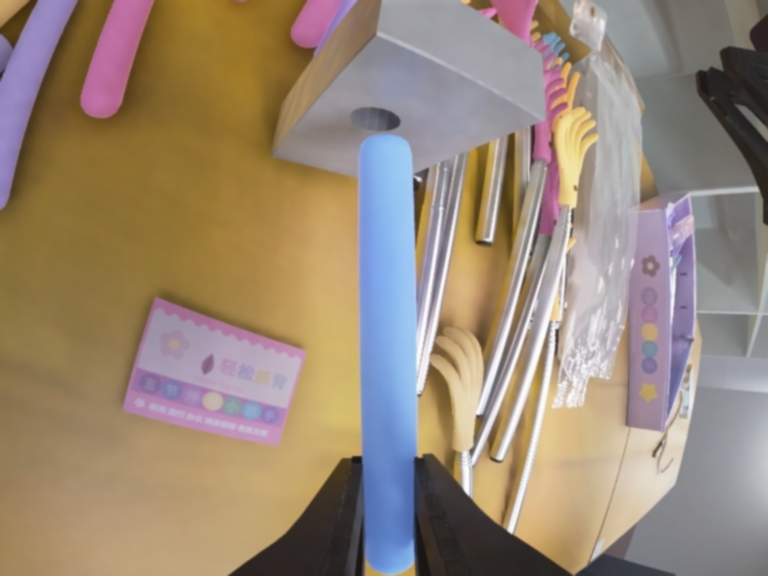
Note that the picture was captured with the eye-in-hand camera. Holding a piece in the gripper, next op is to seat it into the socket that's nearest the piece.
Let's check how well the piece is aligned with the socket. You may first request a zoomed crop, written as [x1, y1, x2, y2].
[230, 60, 580, 410]
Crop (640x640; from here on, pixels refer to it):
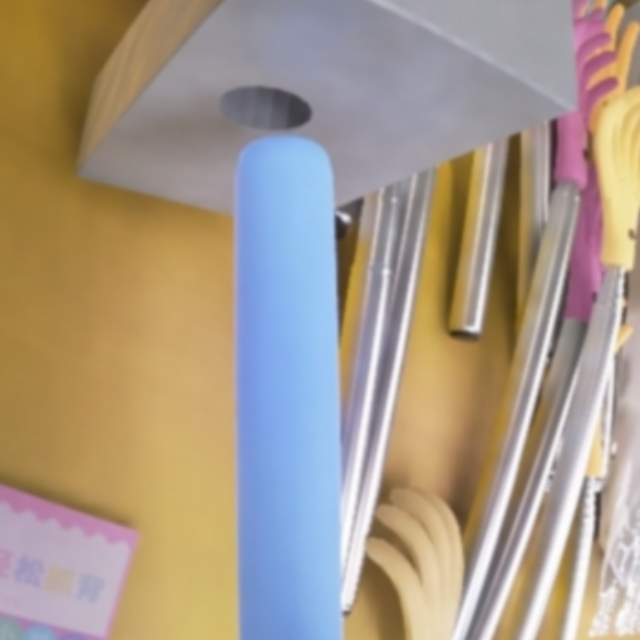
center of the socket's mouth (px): [265, 109]
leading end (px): [283, 151]
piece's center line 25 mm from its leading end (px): [286, 334]
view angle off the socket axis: 62°
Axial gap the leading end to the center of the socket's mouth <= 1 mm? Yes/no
no
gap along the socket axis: 9 mm
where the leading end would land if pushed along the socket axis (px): [289, 96]
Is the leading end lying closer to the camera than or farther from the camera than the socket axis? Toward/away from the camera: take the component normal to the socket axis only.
closer
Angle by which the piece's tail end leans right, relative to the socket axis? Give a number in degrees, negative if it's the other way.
7
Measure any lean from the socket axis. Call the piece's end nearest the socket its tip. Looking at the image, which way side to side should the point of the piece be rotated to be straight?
Right
